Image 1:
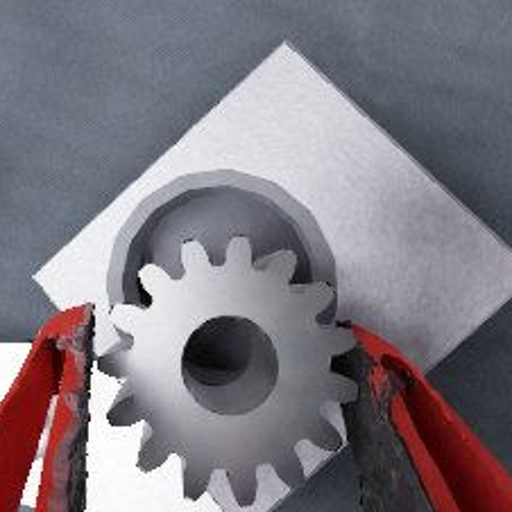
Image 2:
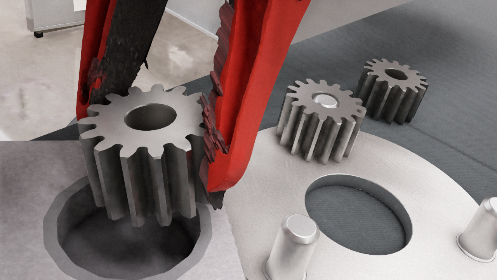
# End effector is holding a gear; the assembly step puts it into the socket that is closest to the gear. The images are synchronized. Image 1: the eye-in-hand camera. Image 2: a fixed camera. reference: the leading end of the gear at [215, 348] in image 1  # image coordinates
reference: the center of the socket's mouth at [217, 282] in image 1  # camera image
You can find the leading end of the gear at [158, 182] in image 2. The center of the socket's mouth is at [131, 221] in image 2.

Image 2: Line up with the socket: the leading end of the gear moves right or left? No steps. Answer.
left
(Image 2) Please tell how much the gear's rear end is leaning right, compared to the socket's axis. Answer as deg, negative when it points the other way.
-10
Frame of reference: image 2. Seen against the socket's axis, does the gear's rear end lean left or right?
left
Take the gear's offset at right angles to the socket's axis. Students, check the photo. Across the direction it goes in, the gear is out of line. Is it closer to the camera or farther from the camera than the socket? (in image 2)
Farther
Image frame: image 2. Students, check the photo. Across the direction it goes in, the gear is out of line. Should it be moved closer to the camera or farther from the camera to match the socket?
Closer
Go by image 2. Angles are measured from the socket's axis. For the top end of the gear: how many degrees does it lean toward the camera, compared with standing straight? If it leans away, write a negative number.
-3°
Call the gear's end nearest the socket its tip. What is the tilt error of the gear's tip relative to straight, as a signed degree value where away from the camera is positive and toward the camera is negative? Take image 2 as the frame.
-3°
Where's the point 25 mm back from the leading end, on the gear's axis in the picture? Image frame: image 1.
[229, 364]
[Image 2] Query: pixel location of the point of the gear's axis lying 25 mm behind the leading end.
[150, 118]
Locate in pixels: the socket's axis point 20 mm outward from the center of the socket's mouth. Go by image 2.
[134, 174]
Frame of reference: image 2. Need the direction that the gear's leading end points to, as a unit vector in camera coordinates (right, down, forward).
[-0.01, 0.82, 0.57]
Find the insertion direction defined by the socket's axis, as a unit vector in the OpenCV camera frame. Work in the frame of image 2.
[-0.19, 0.79, 0.58]
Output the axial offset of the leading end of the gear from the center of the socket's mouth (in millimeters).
7.3 mm
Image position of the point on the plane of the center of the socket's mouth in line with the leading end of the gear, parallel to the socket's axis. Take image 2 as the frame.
[157, 198]
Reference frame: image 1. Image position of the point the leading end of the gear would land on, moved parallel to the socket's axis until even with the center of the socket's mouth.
[218, 343]
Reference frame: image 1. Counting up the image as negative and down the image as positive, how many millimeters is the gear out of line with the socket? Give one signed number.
+13.4 mm
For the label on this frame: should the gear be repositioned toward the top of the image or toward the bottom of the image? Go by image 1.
Top
